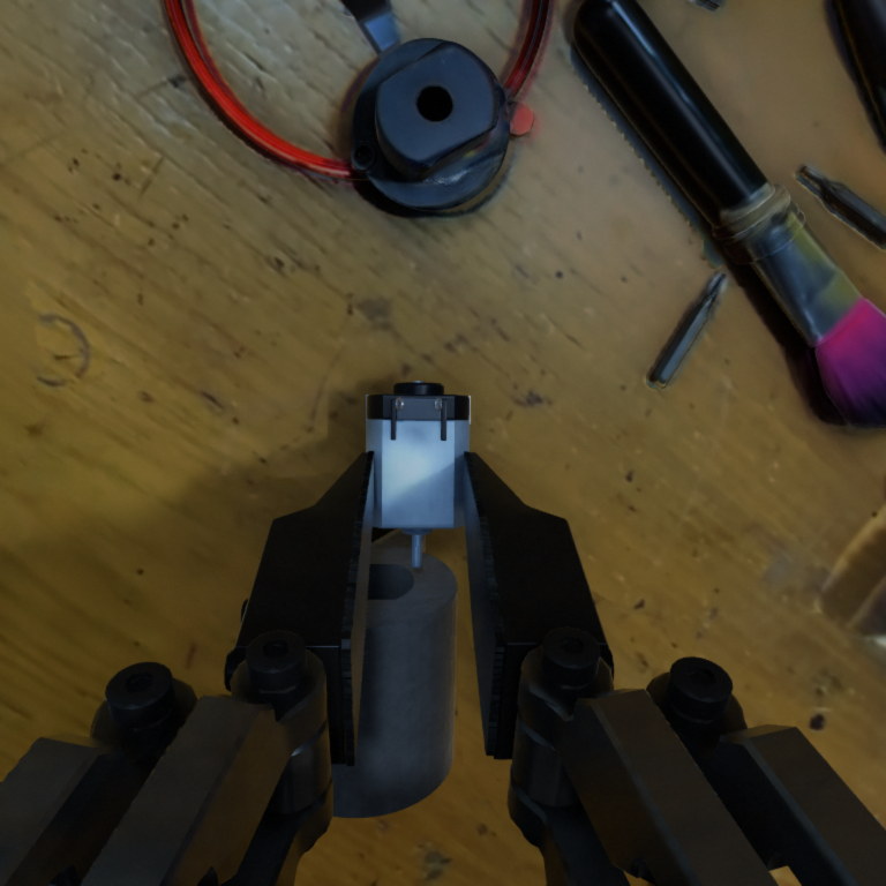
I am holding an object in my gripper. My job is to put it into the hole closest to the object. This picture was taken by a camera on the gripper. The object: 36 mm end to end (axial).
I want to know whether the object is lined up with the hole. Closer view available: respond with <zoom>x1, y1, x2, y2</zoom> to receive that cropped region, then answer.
<zoom>220, 280, 610, 670</zoom>
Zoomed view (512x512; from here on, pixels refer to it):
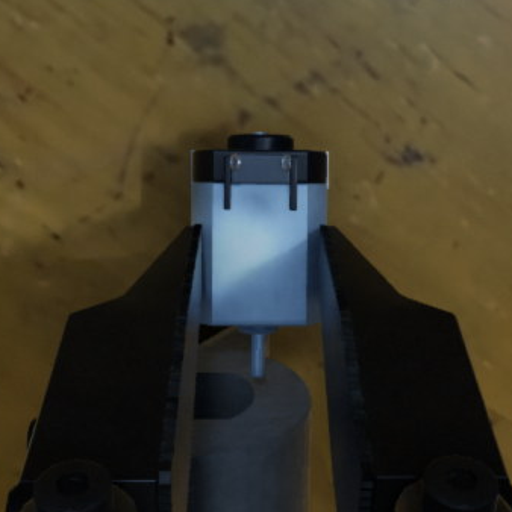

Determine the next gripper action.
Tilt the object's tail end 13.6 deg toward the camera, pivoting on its leading end. Move the object 0.0109 m left. Then slide it straight in.

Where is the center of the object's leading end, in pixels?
[257, 376]

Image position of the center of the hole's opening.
[184, 394]

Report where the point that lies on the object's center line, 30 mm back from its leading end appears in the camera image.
[259, 174]

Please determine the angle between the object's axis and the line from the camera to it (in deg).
78.9 deg

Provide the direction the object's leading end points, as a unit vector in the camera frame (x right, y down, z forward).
[-0.01, 1.00, 0.03]

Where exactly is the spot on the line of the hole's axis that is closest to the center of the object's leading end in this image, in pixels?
[184, 376]

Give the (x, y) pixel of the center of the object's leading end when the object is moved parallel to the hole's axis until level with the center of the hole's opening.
[257, 395]

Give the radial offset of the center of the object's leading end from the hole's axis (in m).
0.0109 m
